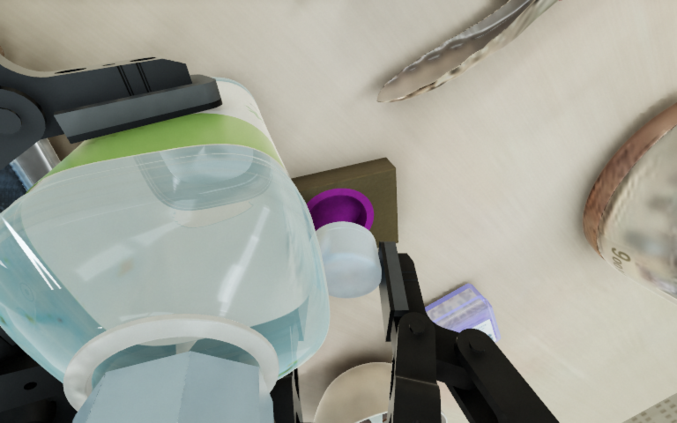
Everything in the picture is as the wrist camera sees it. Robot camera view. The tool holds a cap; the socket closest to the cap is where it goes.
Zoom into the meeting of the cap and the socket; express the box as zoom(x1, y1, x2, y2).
zoom(260, 150, 410, 300)
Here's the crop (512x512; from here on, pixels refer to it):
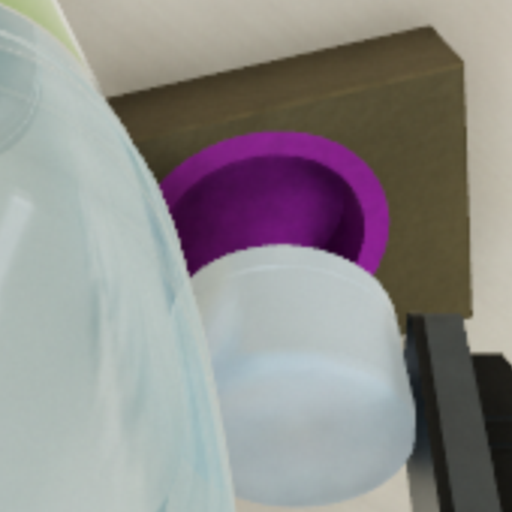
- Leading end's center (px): (282, 327)
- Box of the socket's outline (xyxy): [157, 154, 364, 328]
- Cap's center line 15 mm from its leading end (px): (282, 411)
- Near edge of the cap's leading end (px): (249, 246)
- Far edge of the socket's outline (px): (291, 320)
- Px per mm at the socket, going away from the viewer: 4.8
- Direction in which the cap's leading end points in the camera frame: [0.02, -0.65, 0.76]
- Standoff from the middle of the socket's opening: 28.8 mm
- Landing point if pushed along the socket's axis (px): (241, 219)
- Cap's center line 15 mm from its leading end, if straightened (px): (309, 398)
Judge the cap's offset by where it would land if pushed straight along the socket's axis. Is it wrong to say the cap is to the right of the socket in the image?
Yes
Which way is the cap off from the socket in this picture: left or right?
left
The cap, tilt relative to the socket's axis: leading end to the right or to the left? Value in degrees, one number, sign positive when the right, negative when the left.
15
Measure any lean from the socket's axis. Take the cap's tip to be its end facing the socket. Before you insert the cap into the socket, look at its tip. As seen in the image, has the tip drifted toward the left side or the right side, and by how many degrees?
The right side, 15 degrees
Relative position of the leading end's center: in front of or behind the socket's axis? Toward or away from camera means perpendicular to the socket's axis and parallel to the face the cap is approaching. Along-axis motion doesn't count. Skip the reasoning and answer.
In front
